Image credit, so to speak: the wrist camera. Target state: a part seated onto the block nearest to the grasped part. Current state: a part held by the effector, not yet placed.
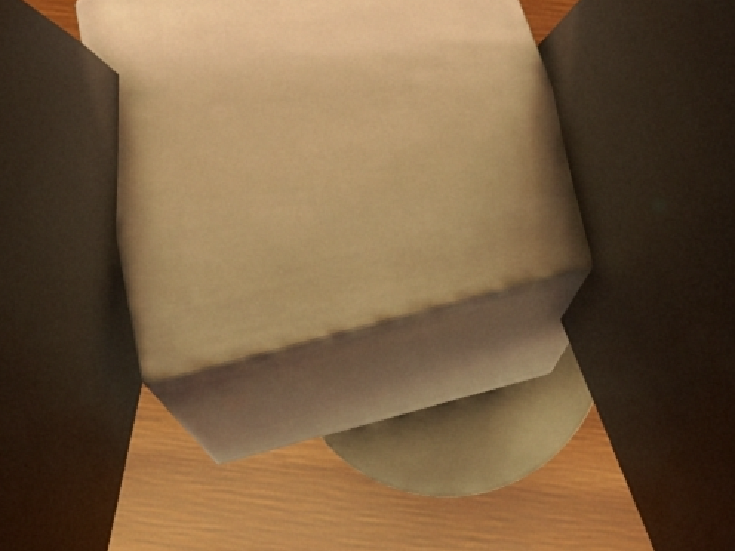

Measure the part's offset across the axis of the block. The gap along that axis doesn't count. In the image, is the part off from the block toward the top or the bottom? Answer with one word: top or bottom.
top
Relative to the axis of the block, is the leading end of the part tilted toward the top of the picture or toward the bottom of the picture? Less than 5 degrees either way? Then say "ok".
Down
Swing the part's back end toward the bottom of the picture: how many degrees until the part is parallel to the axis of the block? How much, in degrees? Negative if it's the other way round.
18
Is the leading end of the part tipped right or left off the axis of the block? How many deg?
Right, 2 degrees
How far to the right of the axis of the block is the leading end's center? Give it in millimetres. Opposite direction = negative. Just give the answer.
-9.9
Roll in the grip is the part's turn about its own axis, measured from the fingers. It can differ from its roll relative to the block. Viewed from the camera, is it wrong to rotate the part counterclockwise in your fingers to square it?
Yes
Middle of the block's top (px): (447, 330)
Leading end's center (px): (345, 267)
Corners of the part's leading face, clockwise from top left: (155, 171), (457, 96), (555, 373), (216, 466)
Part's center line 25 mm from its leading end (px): (334, 143)
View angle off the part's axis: 20 degrees
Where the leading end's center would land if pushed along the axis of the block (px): (345, 269)
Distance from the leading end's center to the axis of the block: 11.5 mm
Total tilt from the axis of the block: 18 degrees
